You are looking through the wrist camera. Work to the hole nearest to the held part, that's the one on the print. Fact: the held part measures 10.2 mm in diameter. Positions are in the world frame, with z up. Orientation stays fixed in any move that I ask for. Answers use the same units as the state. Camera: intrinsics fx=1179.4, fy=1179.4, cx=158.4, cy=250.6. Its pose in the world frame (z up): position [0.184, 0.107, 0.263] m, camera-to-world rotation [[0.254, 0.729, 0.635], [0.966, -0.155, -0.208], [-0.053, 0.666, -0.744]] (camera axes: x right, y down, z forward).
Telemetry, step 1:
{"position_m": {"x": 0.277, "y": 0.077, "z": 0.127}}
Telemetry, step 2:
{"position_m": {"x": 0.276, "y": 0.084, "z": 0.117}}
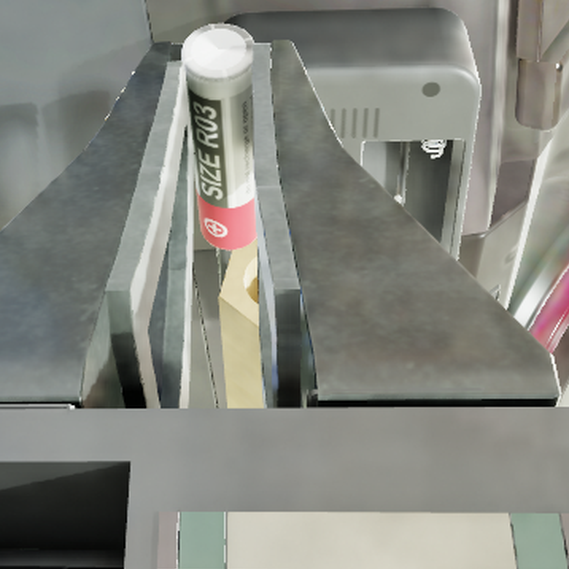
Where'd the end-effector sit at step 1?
{"x": 0.277, "y": 0.077, "z": 0.127}
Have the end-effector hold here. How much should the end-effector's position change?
{"x": 0.000, "y": 0.000, "z": 0.000}
